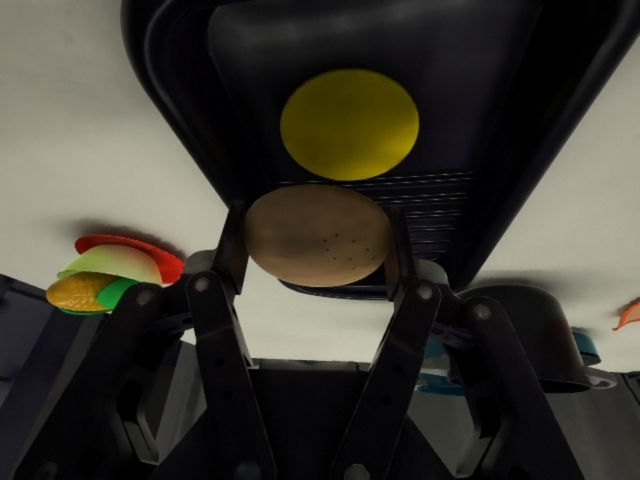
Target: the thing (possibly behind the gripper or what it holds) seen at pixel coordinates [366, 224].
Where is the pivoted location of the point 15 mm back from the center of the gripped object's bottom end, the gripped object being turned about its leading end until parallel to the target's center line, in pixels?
(315, 256)

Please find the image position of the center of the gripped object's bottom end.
(317, 228)

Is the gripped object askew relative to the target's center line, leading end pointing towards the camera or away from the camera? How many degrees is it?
1° towards

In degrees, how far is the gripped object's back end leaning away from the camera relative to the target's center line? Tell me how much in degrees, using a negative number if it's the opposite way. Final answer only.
1

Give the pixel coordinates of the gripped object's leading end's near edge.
(313, 182)

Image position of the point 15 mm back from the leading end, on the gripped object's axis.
(315, 256)

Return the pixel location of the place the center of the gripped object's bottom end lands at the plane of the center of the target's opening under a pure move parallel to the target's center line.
(320, 201)

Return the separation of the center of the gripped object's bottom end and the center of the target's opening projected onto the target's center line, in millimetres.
16

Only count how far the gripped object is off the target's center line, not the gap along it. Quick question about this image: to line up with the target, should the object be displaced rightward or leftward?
It should be displaced rightward.

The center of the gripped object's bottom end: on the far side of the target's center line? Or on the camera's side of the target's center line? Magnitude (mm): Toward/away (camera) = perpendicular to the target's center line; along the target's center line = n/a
19 mm to the camera's side

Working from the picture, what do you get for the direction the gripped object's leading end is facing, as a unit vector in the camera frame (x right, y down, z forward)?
[0.05, -0.87, 0.49]

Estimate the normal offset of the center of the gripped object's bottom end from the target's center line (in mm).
31
